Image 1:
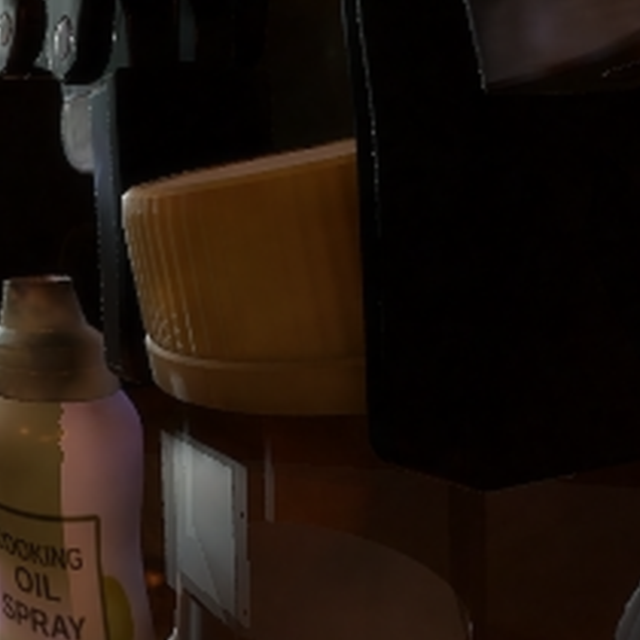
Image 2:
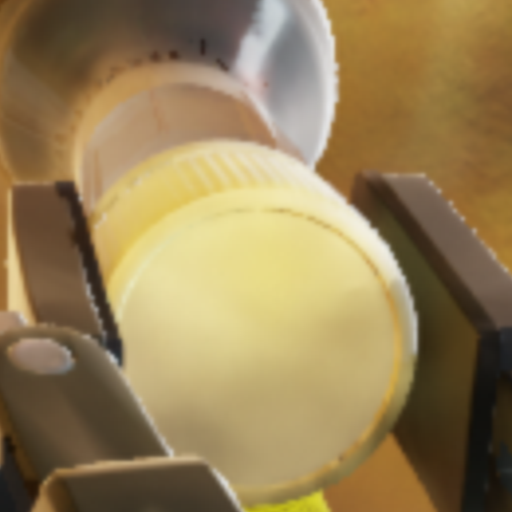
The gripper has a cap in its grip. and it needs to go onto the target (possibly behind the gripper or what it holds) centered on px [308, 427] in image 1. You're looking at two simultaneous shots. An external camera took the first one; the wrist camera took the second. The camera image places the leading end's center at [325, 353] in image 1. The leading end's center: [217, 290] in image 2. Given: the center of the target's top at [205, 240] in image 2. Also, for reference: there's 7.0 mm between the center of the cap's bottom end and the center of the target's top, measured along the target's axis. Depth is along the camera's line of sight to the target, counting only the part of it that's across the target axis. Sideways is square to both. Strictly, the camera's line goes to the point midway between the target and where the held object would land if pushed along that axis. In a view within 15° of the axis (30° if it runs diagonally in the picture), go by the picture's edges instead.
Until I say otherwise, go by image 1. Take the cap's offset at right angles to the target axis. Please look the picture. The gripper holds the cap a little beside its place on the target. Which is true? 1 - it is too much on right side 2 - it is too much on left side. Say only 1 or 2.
1
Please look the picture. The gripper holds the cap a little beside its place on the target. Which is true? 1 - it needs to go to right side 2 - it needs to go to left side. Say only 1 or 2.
2
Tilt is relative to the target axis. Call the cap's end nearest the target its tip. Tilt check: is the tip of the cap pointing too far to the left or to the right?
right
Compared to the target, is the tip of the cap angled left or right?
Right.
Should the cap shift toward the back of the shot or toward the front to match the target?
Toward the front
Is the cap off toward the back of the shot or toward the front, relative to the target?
Toward the back
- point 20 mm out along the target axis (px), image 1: [301, 227]
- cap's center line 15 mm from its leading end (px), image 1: [297, 207]
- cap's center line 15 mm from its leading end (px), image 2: [245, 336]
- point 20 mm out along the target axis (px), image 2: [231, 320]
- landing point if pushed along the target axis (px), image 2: [208, 263]
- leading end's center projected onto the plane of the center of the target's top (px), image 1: [327, 421]
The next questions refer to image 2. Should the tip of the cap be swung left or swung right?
It should be swung right.
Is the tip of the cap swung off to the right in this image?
No.
